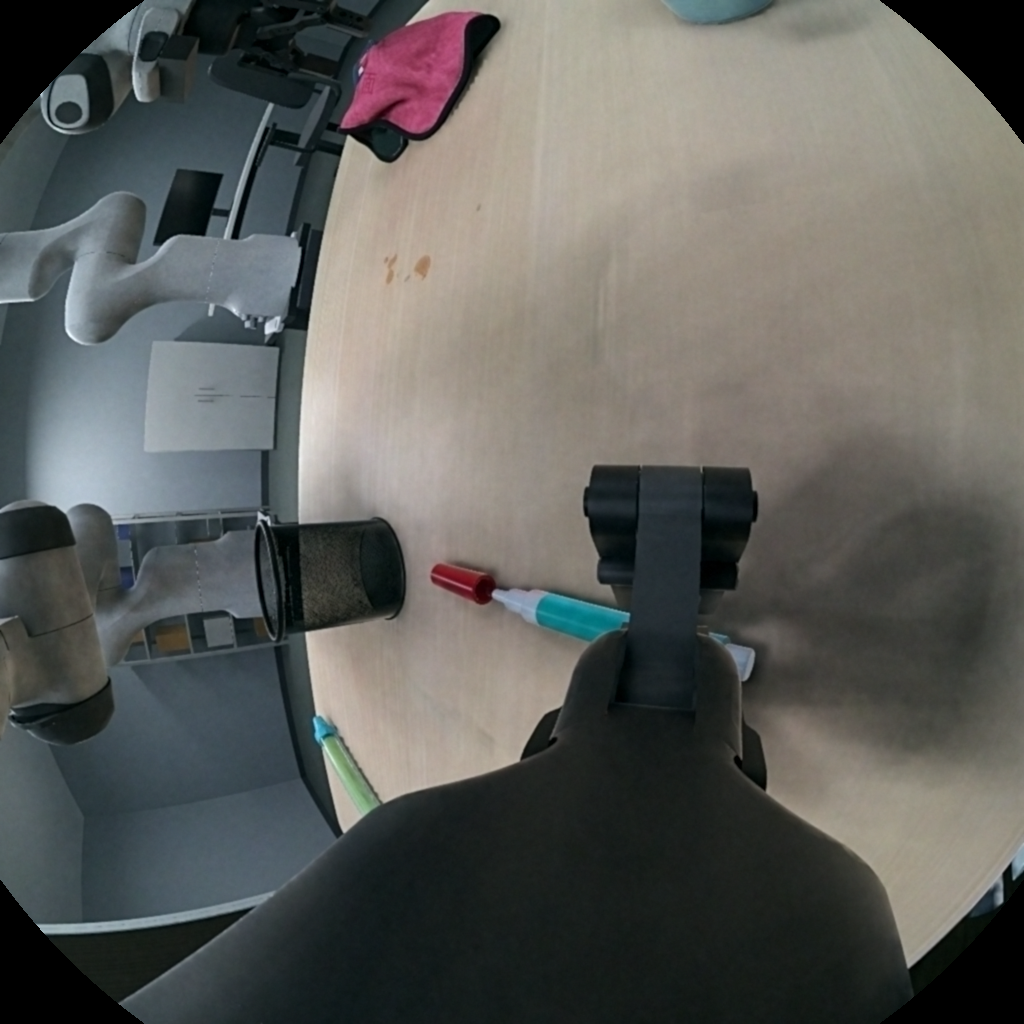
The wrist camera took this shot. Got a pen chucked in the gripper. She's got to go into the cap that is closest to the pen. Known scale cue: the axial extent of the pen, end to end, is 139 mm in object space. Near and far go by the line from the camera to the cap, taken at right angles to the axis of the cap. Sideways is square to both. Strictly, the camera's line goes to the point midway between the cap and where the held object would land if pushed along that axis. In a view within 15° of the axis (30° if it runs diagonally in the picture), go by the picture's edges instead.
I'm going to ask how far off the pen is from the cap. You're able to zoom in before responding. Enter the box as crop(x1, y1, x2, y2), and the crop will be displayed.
crop(460, 550, 560, 650)
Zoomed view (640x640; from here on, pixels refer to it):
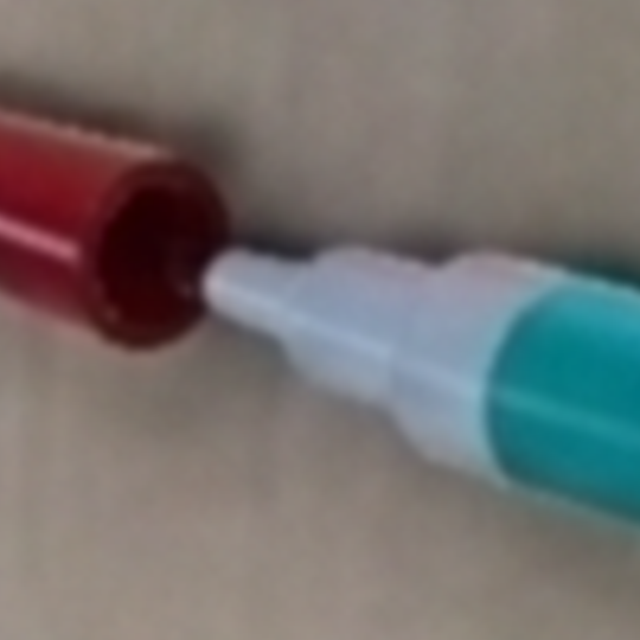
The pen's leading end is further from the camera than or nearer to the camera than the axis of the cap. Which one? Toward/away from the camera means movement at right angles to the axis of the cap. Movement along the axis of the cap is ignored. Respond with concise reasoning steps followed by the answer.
Leading end at (174, 263), cap at (158, 255)
Gap along the axis ≈ 0.1 mm
Pushed straight in, it lands at (173, 263)
Its miss has a component of 17.6 px further from the camera
Scale that way ≈ 9.05 px/mm
Offset = 17.6 / 9.05 = 1.9 mm
Answer: Further
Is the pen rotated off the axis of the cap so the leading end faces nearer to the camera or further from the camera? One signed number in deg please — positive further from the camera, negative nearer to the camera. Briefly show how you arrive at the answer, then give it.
If it were straight, the pen would be seen about 42° from end-on
It's seen about 41° from end-on
Its rear end leans 42 - 41 = 1° nearer to the camera, so its leading end points further from the camera
Answer: 1
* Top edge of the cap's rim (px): (182, 184)
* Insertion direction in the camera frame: [-0.68, -0.08, 0.73]
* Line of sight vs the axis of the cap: 42°
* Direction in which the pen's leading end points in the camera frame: [-0.67, -0.07, 0.74]
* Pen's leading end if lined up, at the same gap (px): (159, 256)
